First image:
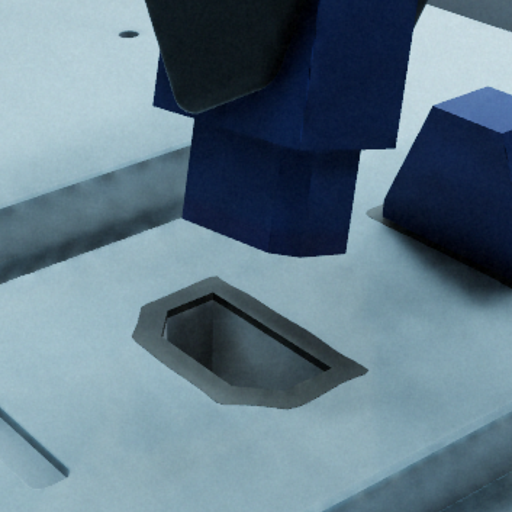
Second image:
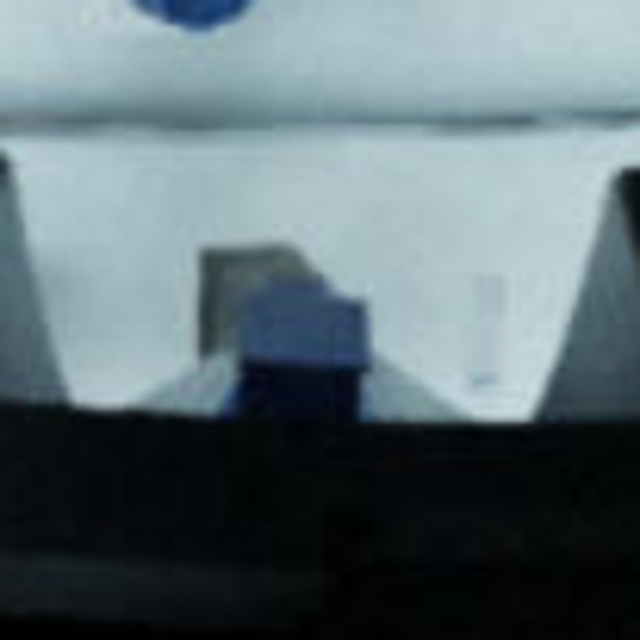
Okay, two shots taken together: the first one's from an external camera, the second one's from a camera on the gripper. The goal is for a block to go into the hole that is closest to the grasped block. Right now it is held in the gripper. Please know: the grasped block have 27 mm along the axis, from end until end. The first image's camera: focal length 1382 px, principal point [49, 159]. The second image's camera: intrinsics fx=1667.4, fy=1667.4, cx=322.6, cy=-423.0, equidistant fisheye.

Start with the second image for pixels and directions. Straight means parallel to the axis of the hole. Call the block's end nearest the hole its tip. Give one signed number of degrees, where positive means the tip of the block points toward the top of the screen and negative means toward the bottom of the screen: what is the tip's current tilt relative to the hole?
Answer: 7
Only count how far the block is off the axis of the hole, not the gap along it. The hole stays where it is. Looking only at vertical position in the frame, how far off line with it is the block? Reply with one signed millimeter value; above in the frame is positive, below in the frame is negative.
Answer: +3.5 mm
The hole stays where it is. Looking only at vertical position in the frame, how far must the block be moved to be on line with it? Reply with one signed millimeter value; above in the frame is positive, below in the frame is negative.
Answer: -3.5 mm
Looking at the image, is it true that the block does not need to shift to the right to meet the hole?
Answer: Yes
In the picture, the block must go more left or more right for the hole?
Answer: More left
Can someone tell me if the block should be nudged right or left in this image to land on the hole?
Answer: It should be nudged left.
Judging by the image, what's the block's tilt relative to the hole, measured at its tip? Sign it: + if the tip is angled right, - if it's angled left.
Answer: 15°
